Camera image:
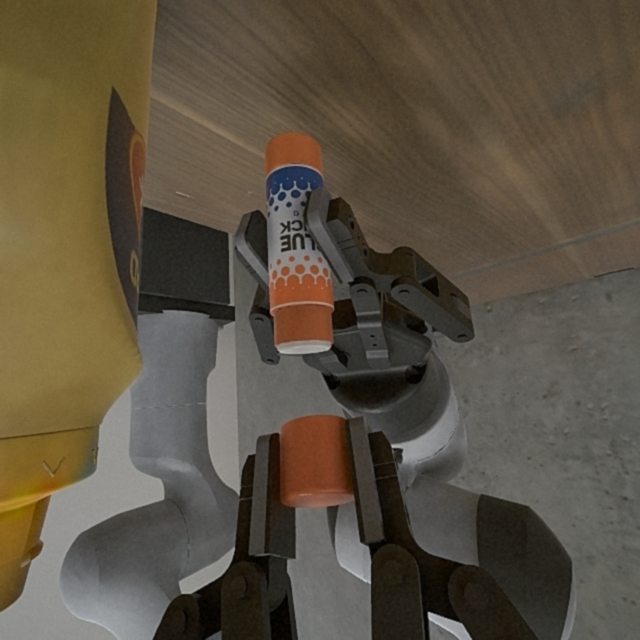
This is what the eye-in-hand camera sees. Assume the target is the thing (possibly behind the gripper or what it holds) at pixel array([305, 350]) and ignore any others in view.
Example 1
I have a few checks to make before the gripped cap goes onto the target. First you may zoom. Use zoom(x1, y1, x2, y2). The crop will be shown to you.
zoom(130, 280, 430, 580)
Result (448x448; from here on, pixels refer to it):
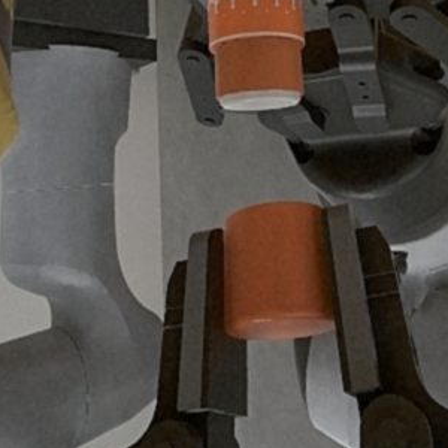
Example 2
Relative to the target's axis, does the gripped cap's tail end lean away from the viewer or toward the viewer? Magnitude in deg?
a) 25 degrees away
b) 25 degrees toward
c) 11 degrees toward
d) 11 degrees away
b
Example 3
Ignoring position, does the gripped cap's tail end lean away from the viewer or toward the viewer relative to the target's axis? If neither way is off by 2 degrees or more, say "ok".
Toward
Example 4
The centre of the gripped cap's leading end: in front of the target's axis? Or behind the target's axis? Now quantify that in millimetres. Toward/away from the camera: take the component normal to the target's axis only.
Can't tell exactly from this view: probably between 13 mm in front and 1 mm behind. A closer look or another angle would help.
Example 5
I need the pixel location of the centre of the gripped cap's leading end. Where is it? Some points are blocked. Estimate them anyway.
[277, 221]
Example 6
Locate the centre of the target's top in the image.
[261, 105]
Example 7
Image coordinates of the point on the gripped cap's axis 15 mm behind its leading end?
[282, 284]
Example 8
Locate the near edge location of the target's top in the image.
[260, 100]
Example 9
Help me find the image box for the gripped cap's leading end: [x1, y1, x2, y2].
[223, 201, 331, 239]
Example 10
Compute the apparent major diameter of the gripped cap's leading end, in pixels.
108 px
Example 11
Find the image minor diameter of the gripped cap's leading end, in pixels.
38 px
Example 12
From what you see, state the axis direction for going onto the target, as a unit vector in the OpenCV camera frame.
[-0.08, -0.97, 0.21]
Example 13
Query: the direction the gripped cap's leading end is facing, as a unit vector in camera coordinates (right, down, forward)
[-0.08, -0.79, 0.60]
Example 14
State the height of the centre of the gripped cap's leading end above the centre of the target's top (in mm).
31 mm
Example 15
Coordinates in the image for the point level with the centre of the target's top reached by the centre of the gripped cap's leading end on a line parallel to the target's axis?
[269, 101]
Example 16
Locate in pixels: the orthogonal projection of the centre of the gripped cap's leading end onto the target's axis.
[269, 219]
